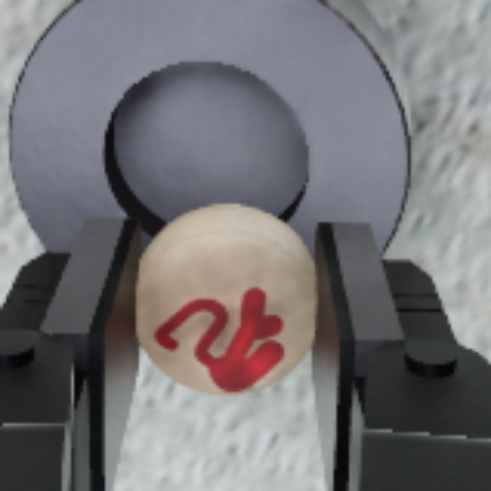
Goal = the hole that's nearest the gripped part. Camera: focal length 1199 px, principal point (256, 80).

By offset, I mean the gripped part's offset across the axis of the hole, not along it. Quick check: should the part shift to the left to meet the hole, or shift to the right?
It should shift to the left.
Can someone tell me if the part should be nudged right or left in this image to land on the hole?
It should be nudged left.
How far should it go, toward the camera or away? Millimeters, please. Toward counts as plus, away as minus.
+12.4 mm
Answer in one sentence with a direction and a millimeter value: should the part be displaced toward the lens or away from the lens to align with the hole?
It should be displaced 12.4 mm toward the lens.
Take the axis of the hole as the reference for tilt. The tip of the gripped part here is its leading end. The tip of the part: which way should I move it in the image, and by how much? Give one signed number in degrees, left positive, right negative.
-7°
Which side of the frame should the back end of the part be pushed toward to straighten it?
Left
